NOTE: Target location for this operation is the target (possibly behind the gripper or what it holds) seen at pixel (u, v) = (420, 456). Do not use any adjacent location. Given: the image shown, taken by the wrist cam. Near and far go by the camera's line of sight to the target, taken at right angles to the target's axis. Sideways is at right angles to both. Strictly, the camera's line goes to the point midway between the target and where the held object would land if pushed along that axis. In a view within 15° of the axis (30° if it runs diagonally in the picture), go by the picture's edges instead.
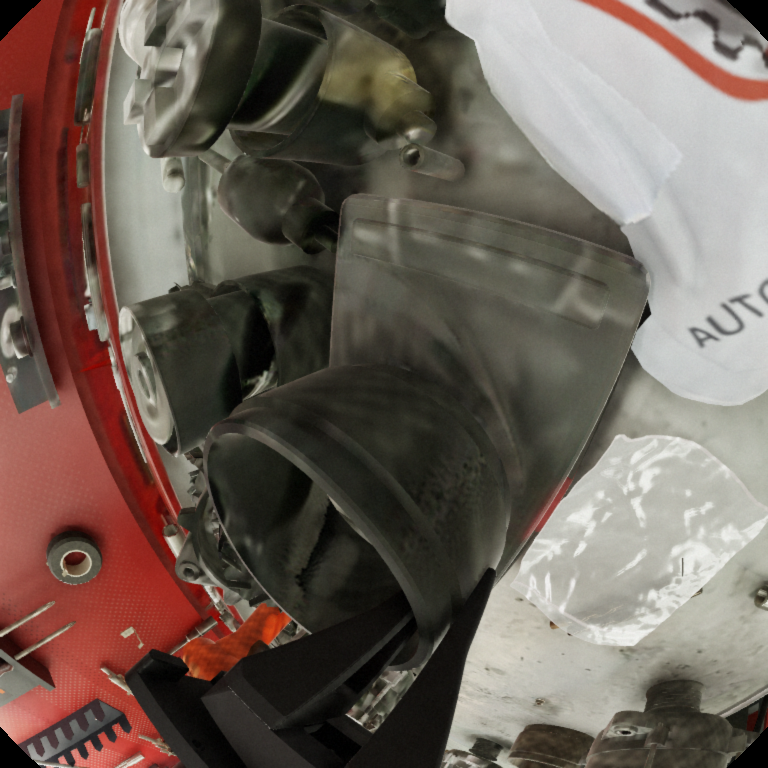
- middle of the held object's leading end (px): (391, 482)
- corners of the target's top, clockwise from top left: (340, 200), (644, 276), (466, 613), (324, 519)
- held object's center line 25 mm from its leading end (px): (358, 511)
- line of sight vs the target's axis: 46 degrees
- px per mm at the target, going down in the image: 2.2
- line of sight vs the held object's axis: 49 degrees
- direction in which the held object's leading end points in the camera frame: [0.58, -0.31, 0.76]
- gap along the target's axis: 10 mm
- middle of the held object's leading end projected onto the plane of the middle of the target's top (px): (403, 471)

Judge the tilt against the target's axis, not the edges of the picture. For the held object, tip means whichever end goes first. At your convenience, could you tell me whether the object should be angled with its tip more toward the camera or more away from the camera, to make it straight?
Toward

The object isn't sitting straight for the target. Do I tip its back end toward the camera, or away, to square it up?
Away

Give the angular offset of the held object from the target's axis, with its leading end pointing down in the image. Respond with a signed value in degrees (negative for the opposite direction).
+1

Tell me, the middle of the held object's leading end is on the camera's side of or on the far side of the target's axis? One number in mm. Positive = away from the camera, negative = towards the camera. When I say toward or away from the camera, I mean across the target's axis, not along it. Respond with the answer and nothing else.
+16

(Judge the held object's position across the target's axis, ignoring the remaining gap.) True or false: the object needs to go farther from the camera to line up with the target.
False
